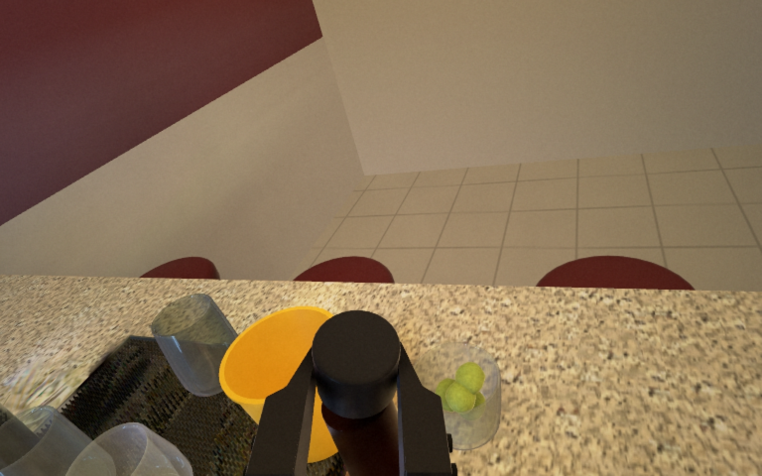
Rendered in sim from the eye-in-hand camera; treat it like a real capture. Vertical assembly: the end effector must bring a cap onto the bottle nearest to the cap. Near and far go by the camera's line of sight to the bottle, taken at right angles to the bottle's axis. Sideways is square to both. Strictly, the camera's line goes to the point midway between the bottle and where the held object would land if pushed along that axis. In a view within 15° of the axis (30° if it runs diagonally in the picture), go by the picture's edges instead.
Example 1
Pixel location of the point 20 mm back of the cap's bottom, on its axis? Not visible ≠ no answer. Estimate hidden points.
(356,350)
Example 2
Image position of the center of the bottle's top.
(354,398)
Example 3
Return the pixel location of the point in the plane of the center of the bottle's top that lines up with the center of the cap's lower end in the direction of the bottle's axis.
(364,397)
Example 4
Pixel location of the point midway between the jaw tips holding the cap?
(357,342)
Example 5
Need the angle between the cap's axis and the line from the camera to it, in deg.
30°
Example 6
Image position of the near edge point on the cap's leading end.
(370,416)
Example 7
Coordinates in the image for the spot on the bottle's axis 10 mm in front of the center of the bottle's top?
(347,382)
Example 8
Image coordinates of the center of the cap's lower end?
(357,379)
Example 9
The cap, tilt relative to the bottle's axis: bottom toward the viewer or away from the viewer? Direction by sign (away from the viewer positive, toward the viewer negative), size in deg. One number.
15
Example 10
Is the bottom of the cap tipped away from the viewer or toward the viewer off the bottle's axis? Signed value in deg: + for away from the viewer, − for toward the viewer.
15
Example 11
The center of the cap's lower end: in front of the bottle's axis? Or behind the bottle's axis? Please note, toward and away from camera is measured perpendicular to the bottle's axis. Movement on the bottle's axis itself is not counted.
in front
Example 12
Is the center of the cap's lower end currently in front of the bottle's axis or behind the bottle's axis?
in front
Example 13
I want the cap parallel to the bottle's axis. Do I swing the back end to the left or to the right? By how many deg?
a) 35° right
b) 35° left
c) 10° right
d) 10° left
d
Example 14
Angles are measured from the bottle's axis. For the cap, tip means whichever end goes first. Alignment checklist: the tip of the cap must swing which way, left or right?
right
